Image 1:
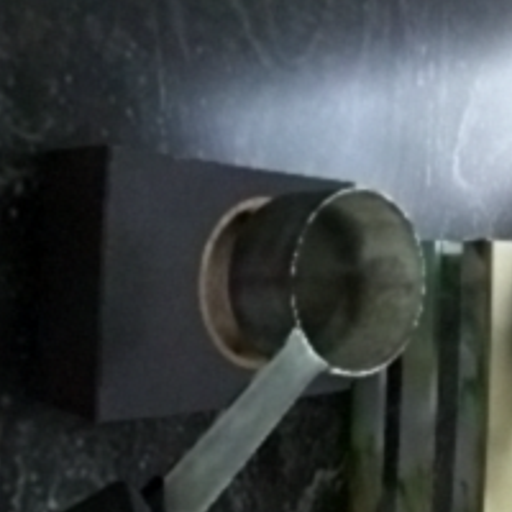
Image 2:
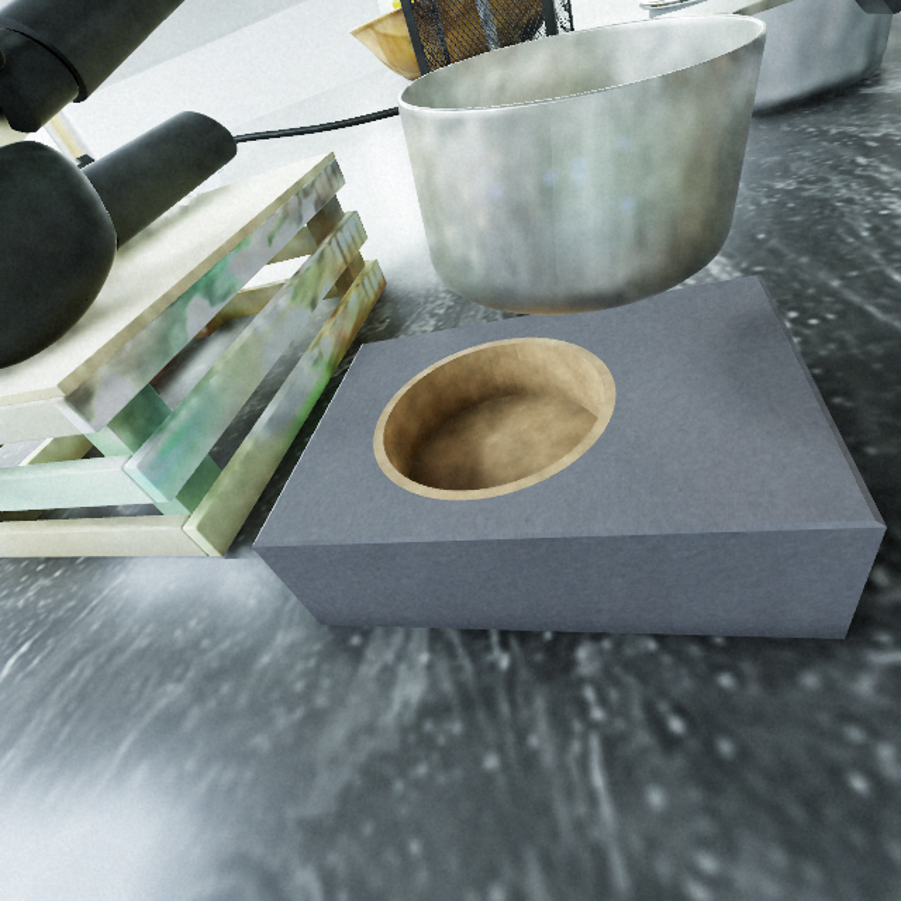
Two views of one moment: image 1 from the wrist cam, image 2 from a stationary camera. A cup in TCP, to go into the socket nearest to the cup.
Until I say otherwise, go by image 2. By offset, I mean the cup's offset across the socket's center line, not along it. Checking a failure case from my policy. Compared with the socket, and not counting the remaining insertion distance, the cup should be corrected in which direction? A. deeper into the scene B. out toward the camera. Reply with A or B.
A
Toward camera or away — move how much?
6.8 mm away from the camera.
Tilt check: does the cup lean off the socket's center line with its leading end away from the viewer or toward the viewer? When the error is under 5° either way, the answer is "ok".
ok
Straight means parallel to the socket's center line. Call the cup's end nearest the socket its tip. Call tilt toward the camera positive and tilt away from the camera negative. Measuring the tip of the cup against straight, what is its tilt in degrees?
-2°
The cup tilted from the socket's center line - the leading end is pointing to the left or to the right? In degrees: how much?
left, 7°
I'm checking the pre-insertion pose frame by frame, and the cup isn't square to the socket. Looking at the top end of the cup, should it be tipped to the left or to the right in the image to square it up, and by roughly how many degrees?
To the left, about 7°
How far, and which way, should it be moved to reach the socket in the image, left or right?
20.1 mm left
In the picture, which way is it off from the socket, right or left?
right
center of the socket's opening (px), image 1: [265, 283]
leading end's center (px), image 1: [292, 279]
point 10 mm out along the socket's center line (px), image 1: [291, 285]
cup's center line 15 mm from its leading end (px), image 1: [335, 280]
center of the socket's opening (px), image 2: [487, 406]
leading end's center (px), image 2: [571, 250]
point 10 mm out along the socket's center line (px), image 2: [474, 366]
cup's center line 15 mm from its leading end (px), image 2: [568, 140]
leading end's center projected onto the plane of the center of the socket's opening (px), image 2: [594, 402]
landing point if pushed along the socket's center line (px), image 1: [210, 273]
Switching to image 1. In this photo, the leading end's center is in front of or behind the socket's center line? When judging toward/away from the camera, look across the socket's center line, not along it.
in front
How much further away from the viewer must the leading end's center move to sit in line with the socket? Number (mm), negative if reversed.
21.2
